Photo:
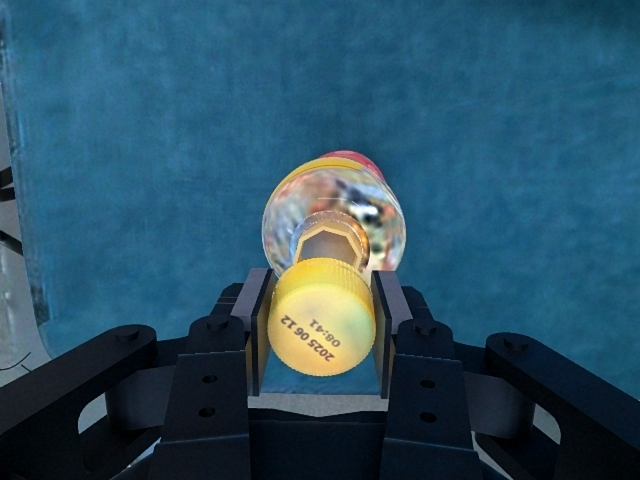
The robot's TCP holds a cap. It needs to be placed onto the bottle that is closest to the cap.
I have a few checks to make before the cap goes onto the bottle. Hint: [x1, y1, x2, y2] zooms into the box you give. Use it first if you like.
[260, 170, 460, 370]
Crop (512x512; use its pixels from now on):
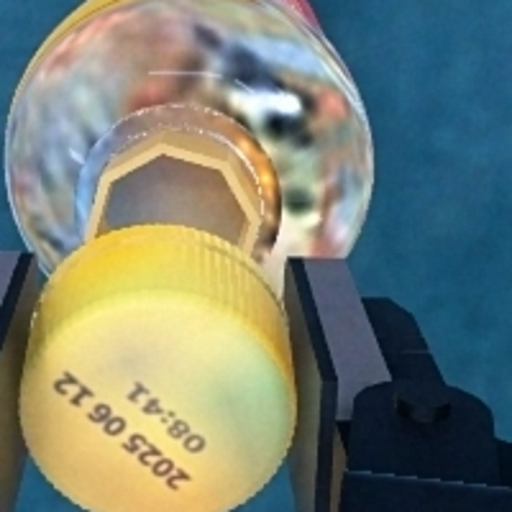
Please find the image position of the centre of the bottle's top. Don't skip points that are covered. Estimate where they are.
[172, 230]
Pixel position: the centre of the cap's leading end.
[159, 340]
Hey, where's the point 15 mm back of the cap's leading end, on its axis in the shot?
[157, 411]
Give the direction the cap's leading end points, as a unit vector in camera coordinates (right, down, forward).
[0.02, -0.40, 0.92]
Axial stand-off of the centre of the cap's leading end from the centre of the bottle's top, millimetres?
Can't tell exactly when looking along the axis: about 26 to 46 mm. A side view would help.
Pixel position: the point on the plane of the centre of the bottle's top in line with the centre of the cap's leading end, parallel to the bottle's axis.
[175, 263]
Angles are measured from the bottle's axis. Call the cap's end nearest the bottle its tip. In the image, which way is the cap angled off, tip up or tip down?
Tip up
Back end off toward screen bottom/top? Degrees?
Toward screen bottom, 11.8°
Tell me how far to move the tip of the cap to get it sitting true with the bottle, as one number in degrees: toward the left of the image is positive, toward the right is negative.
-2.9°
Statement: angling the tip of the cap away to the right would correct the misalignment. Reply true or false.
true
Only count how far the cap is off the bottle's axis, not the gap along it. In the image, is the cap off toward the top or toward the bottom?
Bottom
